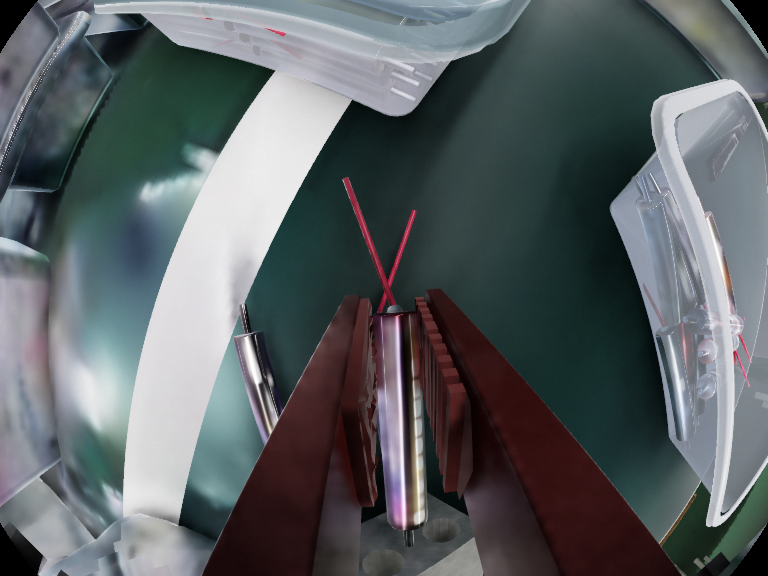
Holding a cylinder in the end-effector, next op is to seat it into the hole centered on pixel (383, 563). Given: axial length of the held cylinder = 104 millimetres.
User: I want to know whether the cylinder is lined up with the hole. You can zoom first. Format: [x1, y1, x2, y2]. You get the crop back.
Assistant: [330, 396, 510, 576]
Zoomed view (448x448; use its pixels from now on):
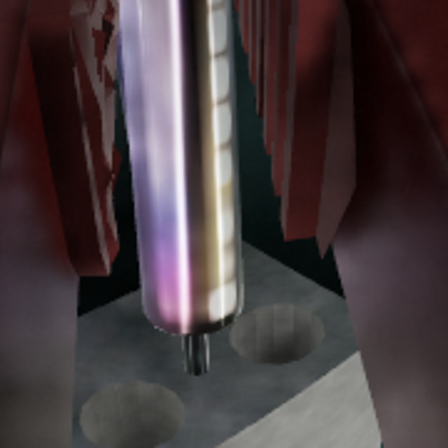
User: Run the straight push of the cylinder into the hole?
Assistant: Not yet. Tilt the cylinder's rear end 4 degrees to the near side, pivoting on its leading end. Move the cylinder 8 mm left and 2 mm to the near side. Then slide it straight in.
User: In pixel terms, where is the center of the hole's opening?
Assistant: (132, 415)
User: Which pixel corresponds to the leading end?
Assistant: (196, 369)
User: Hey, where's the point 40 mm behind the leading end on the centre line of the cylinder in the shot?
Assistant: (178, 86)
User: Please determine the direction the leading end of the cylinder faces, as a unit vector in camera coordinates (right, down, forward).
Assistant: [0.07, 0.99, -0.08]
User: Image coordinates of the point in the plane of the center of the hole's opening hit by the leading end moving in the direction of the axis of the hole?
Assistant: (199, 396)
